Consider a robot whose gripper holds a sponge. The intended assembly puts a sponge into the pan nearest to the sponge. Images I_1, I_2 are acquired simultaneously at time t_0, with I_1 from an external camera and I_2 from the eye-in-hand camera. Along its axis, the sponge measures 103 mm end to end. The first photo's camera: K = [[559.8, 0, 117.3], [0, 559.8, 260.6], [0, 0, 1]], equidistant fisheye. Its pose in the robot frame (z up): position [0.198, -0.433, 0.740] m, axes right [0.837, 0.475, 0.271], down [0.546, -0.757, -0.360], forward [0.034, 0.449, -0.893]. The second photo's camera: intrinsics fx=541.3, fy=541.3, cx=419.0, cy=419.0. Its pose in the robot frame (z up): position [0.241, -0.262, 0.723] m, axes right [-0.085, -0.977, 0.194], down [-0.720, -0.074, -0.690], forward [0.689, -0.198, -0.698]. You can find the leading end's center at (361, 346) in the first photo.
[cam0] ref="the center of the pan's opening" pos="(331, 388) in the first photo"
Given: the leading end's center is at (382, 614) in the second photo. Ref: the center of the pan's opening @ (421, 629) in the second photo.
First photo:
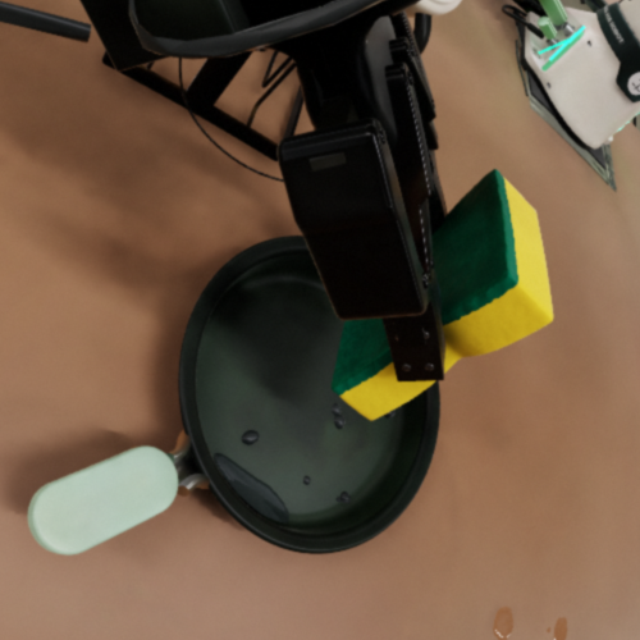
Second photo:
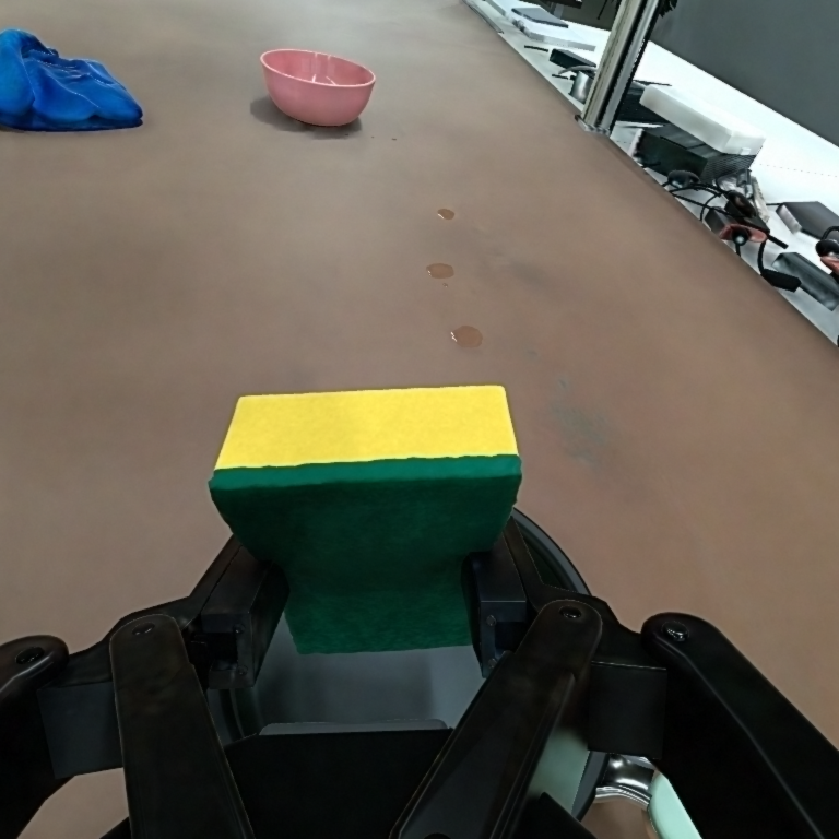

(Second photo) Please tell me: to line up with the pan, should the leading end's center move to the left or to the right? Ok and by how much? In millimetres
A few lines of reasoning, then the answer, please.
Leading end at (382, 614), pan at (421, 629)
Gap along the axis ≈ 18.7 mm
Pushed straight in, it lands at (375, 635)
Its miss has a component of 41.2 px to the left
Scale that way ≈ 2.52 px/mm
Offset = 41.2 / 2.52 = 16.3 mm
Answer: 16.3 mm right
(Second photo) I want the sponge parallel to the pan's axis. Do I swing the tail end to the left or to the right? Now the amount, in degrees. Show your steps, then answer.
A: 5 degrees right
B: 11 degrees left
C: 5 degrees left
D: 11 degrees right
Leading end at (382, 614)
50 mm back along its center line: (370, 544)
If it were straight, that would be at (405, 542)
The difference has a component of 31.0 px to the left
At about 3.28 px/mm, that's 31.0 / 3.28 = 9.5 mm
Its tail end leans asin(9.5 / 50) = 11° that way, so its leading end points to the right
Answer: D
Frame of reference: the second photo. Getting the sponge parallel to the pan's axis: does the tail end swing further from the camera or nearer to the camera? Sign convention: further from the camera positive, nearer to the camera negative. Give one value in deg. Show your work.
Leading end at (382, 614)
50 mm back along its center line: (370, 544)
If it were straight, that would be at (405, 542)
The difference has a component of 14.1 px nearer to the camera
At about 2.86 px/mm, that's 14.1 / 2.86 = 4.9 mm
Its tail end leans asin(4.9 / 50) = 6° that way, so its leading end points further from the camera
Answer: 6
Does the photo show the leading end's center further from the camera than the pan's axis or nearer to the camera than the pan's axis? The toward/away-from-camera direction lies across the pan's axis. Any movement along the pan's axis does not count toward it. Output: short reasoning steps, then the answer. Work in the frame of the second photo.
The second photo: leading end at (382, 614), pan at (421, 629)
The first photo: leading end at (361, 346), pan at (331, 388)
Let g be the gap along the axis, d the offset away from the second photo's camera, and s the offset to the right in the second photo
s ≈ -16.3 mm
In the second photo it looks -2.0 mm out along the axis: 0.44 g + 0.9 d + 0.07 s = -2.0
In the first photo it looks 20.3 mm out along the axis: 0.62 g + 0.31 d - 0.72 s = 20.3
Solving: g = 18.9 mm, d = -10.2 mm
Answer: nearer
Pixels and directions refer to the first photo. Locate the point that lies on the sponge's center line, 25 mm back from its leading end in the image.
(396, 323)
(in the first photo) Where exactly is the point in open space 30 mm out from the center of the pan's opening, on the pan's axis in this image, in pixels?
(369, 377)
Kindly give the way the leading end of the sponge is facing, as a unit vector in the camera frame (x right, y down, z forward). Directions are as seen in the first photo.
[-0.36, 0.52, 0.78]
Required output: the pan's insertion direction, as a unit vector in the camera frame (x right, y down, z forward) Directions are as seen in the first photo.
[-0.27, 0.36, 0.89]
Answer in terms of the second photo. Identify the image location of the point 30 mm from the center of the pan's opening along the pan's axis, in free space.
(438, 594)
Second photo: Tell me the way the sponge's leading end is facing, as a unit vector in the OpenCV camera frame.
[0.02, 0.68, 0.73]
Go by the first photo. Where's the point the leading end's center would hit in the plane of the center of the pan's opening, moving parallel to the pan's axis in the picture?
(339, 354)
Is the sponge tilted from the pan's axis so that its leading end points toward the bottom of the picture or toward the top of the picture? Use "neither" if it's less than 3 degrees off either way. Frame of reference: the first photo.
down
